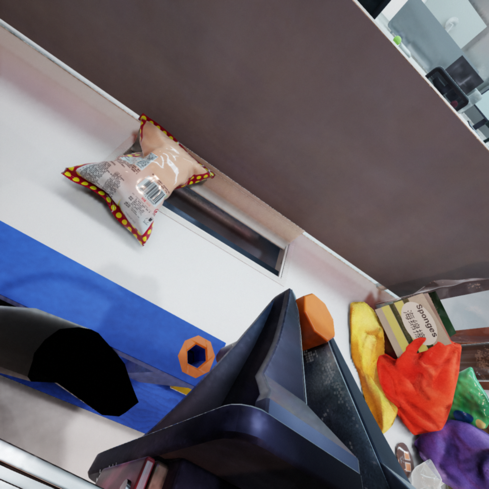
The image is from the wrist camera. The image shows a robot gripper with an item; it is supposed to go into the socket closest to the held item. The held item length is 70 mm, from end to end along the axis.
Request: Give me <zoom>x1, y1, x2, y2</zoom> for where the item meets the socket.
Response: <zoom>170, 320, 270, 420</zoom>
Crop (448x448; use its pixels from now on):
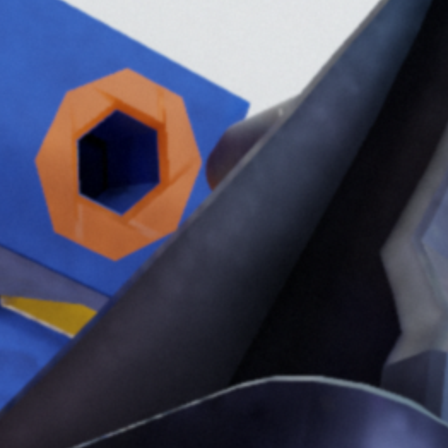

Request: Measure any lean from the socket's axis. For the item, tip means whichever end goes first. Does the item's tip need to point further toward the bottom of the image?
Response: No

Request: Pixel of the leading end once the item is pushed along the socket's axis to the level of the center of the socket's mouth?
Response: [181, 178]

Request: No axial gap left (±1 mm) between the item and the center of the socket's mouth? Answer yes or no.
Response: No

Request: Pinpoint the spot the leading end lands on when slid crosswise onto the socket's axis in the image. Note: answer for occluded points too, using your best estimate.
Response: [161, 154]

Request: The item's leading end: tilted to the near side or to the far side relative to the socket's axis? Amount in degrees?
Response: 14 degrees to the near side

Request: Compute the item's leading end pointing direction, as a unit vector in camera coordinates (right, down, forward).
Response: [-0.66, 0.51, 0.55]

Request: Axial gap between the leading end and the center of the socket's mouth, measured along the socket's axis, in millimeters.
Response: 14 mm

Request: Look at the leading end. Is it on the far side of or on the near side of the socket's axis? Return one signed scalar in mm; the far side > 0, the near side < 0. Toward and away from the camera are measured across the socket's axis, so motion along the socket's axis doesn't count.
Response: 9

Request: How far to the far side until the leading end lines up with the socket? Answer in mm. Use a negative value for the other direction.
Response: -9

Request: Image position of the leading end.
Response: [224, 173]

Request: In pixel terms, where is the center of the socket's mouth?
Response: [121, 161]
